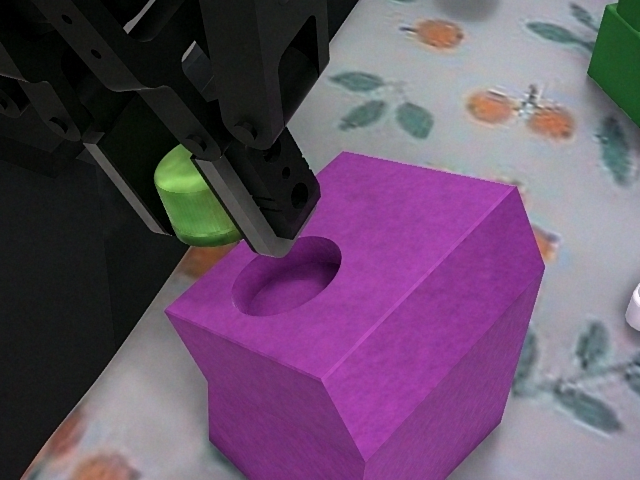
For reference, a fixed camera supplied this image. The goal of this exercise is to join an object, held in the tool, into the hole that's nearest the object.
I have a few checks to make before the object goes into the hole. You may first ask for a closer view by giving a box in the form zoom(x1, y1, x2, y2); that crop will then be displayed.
zoom(80, 10, 470, 400)
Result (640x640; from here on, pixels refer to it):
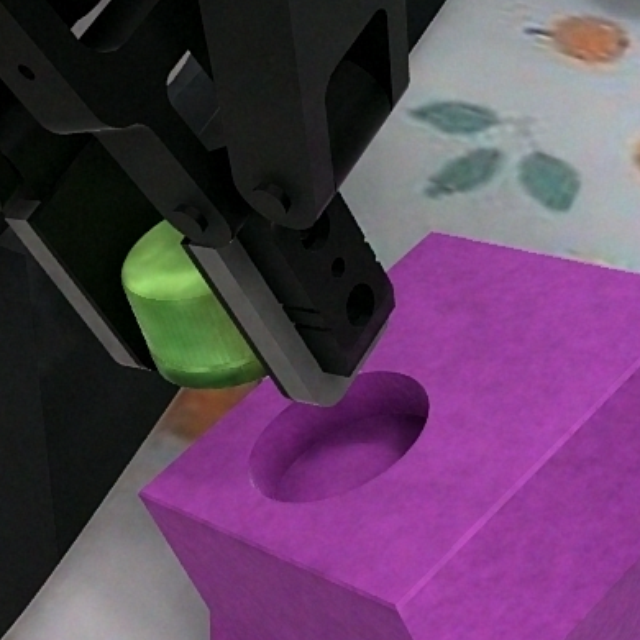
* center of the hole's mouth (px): (337, 434)
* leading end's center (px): (246, 330)
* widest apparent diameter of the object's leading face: 194 px
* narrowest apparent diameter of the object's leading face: 99 px
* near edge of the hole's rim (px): (364, 484)
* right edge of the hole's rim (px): (424, 388)
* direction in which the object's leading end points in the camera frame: [0.28, 0.78, 0.56]
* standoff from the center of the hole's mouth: 33.1 mm
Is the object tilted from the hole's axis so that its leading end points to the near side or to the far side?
far side
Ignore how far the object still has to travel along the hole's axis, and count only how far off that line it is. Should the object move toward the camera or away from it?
away
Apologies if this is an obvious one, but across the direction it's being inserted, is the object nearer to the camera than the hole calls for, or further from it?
nearer
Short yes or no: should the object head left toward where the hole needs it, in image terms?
No
